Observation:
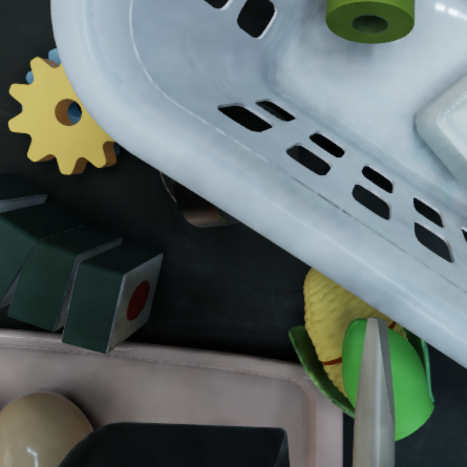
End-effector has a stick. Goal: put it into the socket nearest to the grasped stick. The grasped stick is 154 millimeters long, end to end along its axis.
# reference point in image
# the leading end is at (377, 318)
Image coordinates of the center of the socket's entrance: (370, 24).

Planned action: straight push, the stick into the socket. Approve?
Not yet. Swing the stick's tail end 12° to the far side, pivoting on its leading end. Shift the stick 6 mm left. Then guide it straight in.
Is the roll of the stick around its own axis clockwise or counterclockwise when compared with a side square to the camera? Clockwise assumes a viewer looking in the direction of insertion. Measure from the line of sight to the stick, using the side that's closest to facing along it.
Counterclockwise
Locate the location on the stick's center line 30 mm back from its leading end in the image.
(374, 421)
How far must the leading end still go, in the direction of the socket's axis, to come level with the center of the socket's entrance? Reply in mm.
104 mm
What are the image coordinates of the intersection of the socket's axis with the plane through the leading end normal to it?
(360, 318)
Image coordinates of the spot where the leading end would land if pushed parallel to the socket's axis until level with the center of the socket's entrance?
(385, 24)
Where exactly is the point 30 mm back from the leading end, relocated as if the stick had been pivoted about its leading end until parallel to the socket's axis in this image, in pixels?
(374, 416)
